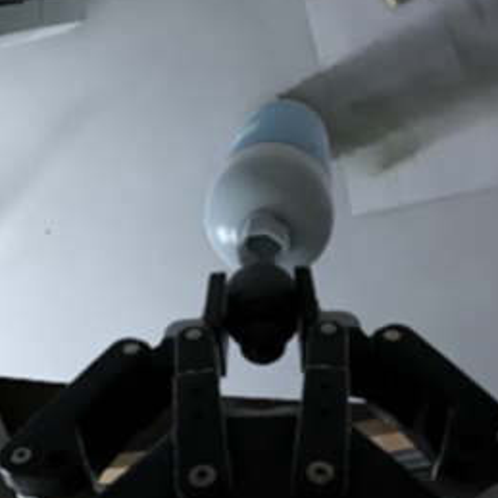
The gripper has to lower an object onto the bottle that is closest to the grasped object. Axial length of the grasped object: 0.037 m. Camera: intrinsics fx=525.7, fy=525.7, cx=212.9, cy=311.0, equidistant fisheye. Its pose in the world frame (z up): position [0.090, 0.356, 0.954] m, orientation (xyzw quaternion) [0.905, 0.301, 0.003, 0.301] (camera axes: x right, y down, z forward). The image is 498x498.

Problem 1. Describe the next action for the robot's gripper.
Tilt the object's tail end 6 degrees to the left, pivoting on its leading end. Shift the object 0.0030 m to the left and 0.0041 m nearer to the camera. Then slide it straight on.
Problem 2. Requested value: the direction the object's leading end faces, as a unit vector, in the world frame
[-0.10, -0.05, -0.99]
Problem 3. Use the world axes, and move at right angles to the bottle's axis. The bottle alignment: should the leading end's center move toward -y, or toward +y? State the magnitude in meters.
+y, 0.0023 m
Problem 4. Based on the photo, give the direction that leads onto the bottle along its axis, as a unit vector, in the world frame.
[0.00, 0.00, -1.00]
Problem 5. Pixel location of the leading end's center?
[261, 291]
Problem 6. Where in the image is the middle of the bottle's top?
[261, 254]
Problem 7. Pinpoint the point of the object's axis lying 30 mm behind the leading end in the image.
[262, 338]
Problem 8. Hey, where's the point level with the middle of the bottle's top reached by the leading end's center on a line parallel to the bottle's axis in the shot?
[266, 263]
